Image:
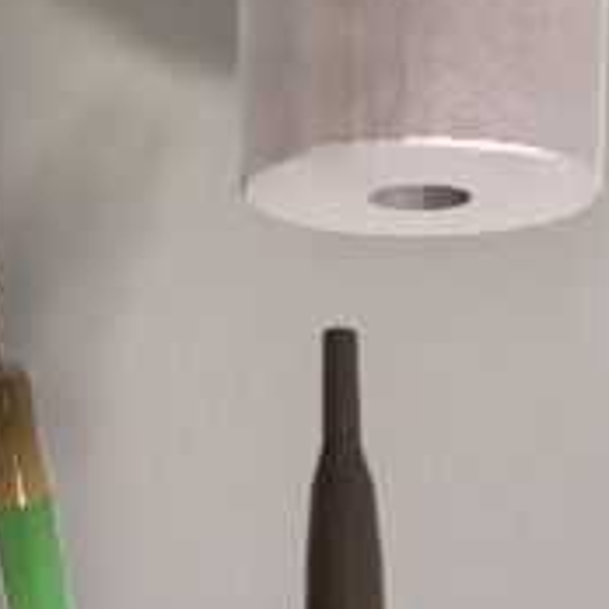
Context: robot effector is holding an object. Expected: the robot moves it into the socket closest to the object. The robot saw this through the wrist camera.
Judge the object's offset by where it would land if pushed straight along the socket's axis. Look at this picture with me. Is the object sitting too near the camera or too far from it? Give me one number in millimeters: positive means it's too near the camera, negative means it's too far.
-8 mm
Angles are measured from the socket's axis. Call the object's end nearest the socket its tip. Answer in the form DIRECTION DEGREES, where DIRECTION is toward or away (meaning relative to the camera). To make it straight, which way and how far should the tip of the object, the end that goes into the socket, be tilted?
toward 19
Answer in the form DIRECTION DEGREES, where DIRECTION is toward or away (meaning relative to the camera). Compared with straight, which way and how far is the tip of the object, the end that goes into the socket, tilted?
away 19
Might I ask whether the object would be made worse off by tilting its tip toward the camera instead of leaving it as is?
No
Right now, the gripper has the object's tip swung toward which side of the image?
Left
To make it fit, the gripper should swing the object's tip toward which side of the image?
Right
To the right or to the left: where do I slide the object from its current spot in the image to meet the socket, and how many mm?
To the right, 8 mm
